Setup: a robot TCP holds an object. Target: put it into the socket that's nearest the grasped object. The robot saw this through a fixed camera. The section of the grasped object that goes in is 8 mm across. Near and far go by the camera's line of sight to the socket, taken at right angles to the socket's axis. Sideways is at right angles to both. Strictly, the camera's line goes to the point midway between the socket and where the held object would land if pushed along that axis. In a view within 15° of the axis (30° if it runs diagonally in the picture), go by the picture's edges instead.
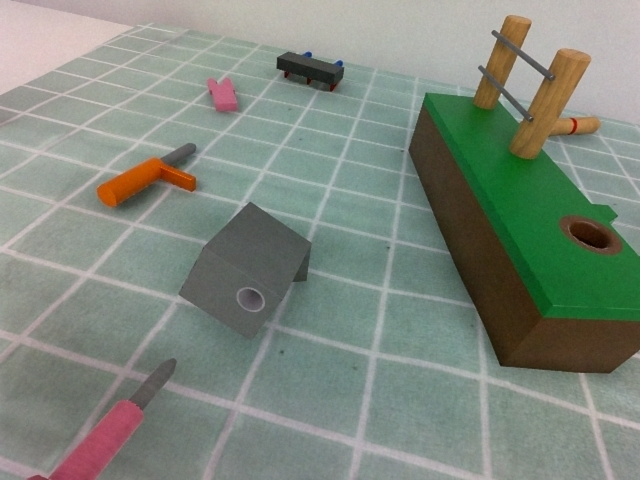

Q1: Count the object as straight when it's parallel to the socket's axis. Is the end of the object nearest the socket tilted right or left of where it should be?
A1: right
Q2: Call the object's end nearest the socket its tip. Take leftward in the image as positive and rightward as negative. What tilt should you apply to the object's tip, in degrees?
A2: 3.3°
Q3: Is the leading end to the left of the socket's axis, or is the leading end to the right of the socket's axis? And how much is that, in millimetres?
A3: Left, 9 mm
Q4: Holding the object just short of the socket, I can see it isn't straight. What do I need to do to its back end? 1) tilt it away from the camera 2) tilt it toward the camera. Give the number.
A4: 1
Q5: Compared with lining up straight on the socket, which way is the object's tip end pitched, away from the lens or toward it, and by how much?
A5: Away from the lens, 1.7°
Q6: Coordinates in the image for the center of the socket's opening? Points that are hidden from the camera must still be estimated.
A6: (250, 299)
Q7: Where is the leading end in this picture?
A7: (174, 360)
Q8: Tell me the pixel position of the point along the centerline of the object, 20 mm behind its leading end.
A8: (128, 413)
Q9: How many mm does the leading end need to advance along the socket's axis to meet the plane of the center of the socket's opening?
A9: 34 mm
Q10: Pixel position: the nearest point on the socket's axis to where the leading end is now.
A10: (207, 367)
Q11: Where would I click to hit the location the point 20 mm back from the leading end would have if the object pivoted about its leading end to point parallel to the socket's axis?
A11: (131, 416)
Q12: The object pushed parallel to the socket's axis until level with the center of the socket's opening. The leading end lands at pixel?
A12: (223, 294)
